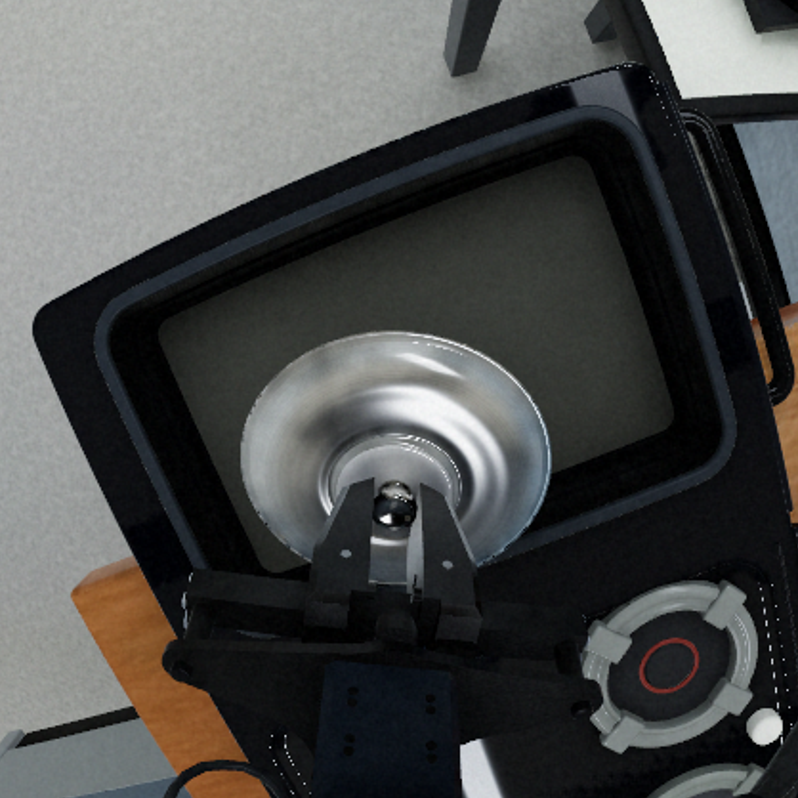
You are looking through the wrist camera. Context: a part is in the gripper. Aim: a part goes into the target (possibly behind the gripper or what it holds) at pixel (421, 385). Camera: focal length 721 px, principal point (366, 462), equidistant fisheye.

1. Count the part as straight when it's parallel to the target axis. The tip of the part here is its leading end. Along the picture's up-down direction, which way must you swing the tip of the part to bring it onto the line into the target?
Downward
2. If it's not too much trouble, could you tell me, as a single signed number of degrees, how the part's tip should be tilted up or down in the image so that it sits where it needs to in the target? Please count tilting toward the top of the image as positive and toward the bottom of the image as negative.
-20.4°
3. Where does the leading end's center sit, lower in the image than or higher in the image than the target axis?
lower
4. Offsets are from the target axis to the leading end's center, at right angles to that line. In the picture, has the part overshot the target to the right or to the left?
It has overshot to the left.
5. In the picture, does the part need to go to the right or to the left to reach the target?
It needs to go to the right.
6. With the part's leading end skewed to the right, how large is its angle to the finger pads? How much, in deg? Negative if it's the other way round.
+0.2
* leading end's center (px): (395, 471)
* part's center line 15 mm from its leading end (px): (394, 502)
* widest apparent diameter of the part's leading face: 310 px
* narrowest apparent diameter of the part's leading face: 252 px
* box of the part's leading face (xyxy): [241, 329, 550, 582]
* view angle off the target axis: 9.2°
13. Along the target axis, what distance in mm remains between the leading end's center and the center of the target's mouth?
Can't tell exactly from nearly end-on: about 43 to 71 mm. A look from the side would settle it.
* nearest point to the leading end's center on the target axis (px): (423, 410)
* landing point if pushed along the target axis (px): (398, 436)
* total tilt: 20.4°
